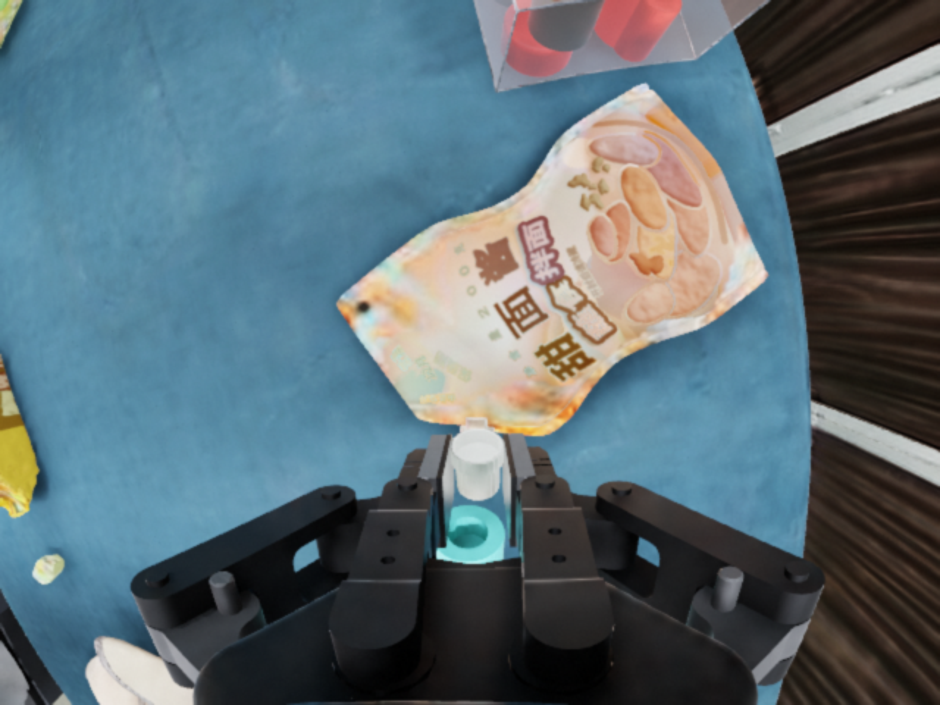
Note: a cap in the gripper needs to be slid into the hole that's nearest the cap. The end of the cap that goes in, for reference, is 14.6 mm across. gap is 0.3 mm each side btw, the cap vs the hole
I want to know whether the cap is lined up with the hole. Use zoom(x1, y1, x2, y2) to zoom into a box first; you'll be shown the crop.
zoom(390, 420, 560, 590)
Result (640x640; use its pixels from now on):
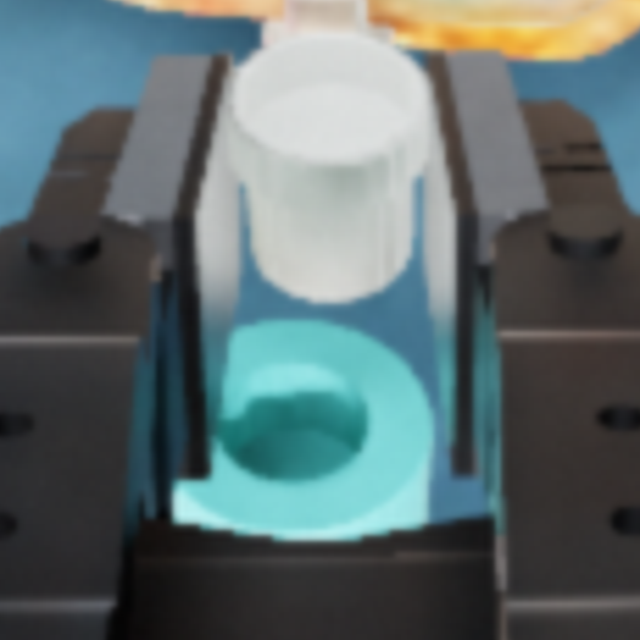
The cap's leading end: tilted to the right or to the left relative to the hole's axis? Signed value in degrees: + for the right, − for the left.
1
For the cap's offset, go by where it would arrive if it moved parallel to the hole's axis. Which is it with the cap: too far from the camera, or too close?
Too far from the camera, 3 mm.
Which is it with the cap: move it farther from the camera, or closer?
Move it closer to the camera, 3 mm.
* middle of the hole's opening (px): (292, 421)
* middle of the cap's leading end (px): (332, 245)
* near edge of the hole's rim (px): (292, 483)
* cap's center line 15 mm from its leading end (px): (328, 128)
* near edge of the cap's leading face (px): (333, 305)
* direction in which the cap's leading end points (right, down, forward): [0.03, 0.86, 0.52]
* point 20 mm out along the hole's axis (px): (288, 292)
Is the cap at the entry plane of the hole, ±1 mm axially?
no
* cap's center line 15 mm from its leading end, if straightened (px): (331, 128)
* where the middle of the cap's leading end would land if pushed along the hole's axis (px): (332, 399)
